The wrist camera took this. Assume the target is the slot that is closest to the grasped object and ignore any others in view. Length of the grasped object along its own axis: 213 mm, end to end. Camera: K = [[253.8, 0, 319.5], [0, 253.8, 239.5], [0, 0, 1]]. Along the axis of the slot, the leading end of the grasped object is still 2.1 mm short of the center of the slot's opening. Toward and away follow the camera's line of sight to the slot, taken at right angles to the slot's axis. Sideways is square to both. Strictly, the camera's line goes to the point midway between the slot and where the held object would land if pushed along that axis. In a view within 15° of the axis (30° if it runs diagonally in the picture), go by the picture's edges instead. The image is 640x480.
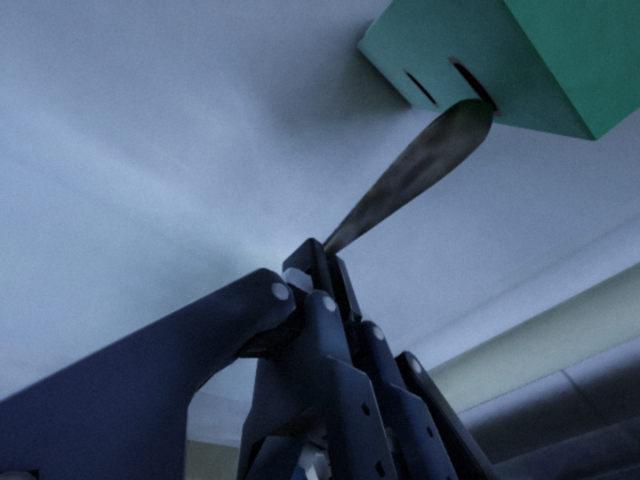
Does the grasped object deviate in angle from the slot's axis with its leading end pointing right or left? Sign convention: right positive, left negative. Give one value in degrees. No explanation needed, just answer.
+5
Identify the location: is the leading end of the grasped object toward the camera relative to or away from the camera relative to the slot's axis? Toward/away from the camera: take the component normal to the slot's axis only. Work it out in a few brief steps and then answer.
Leading end at (490, 105), slot at (478, 88)
Gap along the axis ≈ 2.1 mm
Pushed straight in, it lands at (496, 100)
Its miss has a component of 2.3 px toward the camera
Scale that way ≈ 1.08 px/mm
Offset = 2.3 / 1.08 = 2.1 mm
Answer: toward
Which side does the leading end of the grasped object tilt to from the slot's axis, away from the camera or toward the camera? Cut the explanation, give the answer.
away
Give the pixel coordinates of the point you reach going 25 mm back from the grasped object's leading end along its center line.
(433, 155)
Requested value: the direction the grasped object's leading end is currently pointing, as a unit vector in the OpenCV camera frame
[0.71, -0.64, -0.30]
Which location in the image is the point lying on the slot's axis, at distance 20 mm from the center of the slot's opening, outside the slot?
(435, 133)
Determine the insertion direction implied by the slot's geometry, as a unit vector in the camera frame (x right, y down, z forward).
[0.62, -0.67, -0.40]
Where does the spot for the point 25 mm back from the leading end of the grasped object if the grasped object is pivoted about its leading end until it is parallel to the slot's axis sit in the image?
(436, 159)
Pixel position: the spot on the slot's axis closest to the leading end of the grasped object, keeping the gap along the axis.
(473, 93)
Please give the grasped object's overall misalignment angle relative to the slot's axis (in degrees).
8
